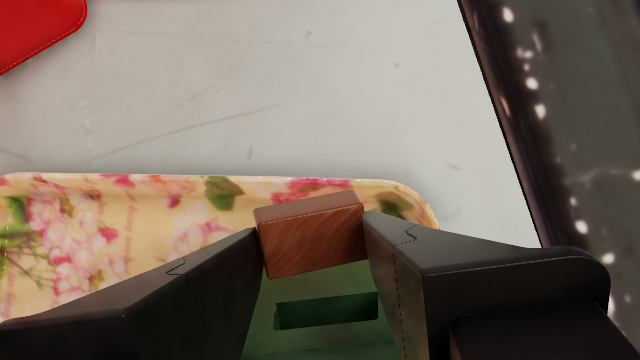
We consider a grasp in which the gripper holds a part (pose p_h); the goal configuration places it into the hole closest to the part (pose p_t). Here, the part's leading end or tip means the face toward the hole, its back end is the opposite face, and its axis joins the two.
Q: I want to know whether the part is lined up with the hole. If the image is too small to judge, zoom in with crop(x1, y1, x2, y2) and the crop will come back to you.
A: crop(200, 120, 440, 360)
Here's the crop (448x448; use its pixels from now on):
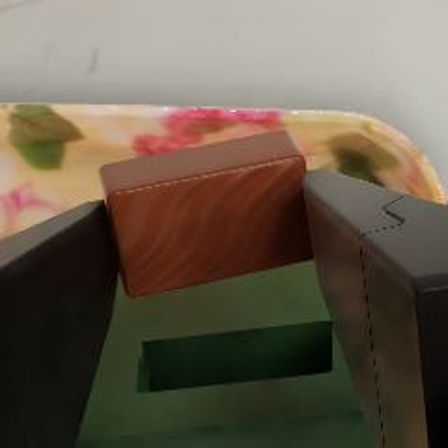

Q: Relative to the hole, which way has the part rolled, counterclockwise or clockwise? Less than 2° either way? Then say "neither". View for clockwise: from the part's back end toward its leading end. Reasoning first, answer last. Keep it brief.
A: Across its leading end, its midline runs from (120, 292) to (316, 250)
Matched to the hole, that would run from (121, 283) to (319, 258)
So it's rolled about 12° counterclockwise
So: Counterclockwise

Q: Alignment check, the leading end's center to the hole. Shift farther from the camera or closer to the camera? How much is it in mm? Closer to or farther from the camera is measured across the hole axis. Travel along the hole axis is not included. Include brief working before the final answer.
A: Leading end at (219, 271), hole at (234, 355)
Gap along the axis ≈ 17.6 mm
Pushed straight in, it lands at (234, 356)
Its miss has a component of 1.0 px closer to the camera
Scale that way ≈ 3.16 px/mm
Offset = 1.0 / 3.16 = 0.3 mm
So: Farther, 0.3 mm

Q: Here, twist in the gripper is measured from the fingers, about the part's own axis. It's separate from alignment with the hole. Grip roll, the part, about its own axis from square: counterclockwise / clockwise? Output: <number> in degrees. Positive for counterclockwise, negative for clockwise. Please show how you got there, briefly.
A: Across its leading end, its midline runs from (120, 292) to (316, 250)
Square in the fingers, that would run from (121, 284) to (319, 257)
So it's rolled about 12° counterclockwise
So: 12

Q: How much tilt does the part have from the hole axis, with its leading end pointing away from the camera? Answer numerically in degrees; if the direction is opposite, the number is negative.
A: -5

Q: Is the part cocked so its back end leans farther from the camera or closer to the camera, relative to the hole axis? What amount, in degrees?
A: Farther, 5°

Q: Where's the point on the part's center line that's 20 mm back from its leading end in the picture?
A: (201, 162)

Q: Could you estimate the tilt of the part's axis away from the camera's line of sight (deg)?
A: 67°

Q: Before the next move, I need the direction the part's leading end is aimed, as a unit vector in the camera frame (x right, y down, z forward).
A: [0.16, 0.97, 0.21]
